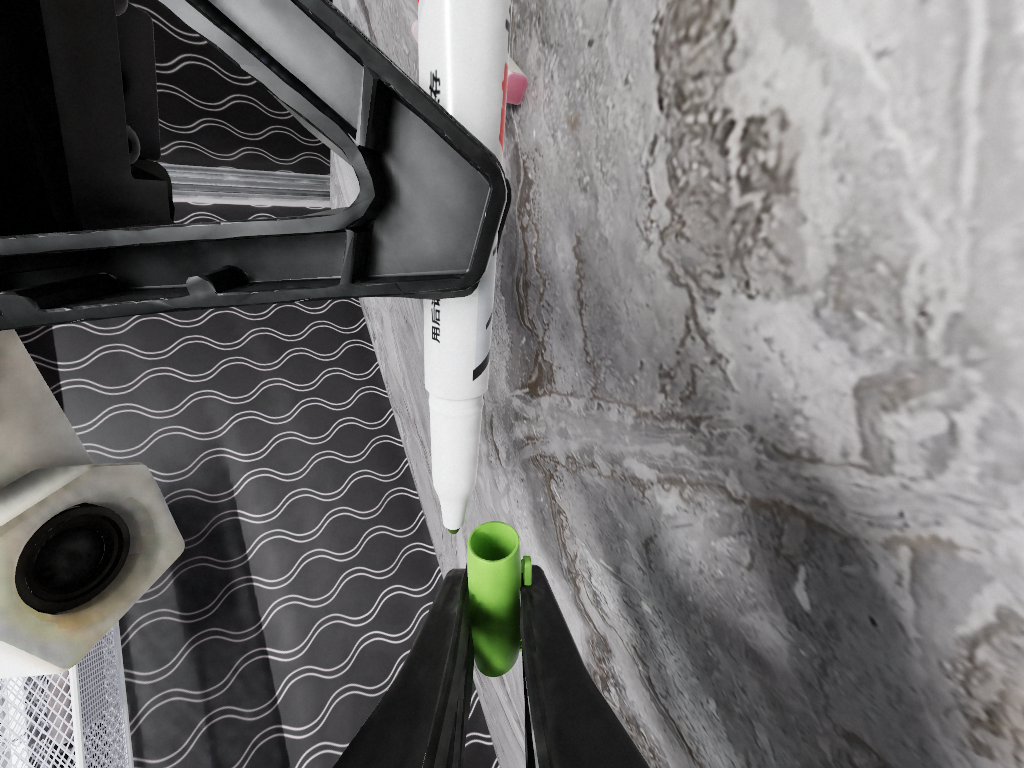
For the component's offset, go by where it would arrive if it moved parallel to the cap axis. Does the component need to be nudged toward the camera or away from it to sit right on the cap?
Away from it
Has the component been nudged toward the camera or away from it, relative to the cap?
Toward it
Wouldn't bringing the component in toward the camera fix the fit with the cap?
No
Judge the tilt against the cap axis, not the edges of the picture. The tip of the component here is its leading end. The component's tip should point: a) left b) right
b
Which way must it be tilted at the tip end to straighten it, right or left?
right
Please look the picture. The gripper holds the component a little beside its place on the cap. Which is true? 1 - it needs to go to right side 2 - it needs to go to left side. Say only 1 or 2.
1
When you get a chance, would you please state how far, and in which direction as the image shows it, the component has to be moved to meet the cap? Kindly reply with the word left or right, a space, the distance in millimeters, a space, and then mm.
right 8 mm
